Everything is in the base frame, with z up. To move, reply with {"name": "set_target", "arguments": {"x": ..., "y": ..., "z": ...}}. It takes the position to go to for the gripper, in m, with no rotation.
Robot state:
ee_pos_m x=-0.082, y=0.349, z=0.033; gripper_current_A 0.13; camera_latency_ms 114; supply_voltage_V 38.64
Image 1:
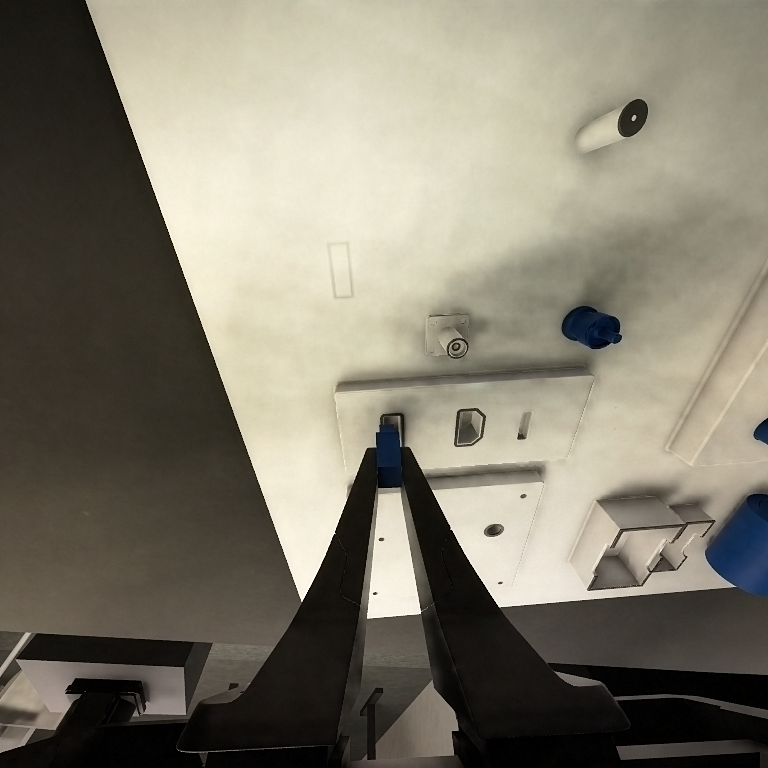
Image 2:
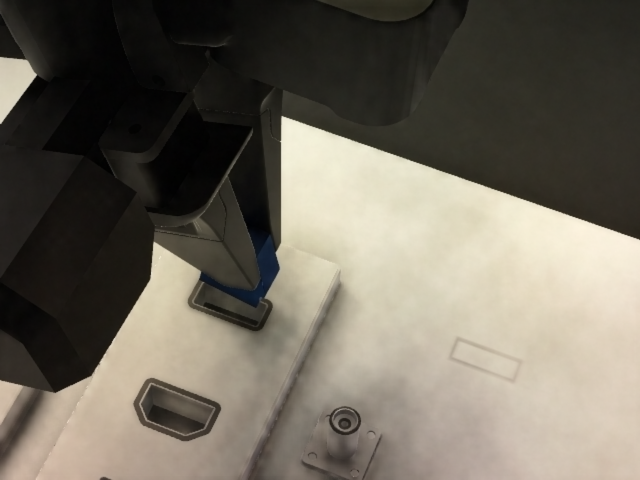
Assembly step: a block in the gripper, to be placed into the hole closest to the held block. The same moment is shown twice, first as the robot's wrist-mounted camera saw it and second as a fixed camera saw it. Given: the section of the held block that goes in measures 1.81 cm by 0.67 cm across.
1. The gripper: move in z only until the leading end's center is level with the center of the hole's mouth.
{"name": "set_target", "arguments": {"x": -0.082, "y": 0.349, "z": 0.028}}
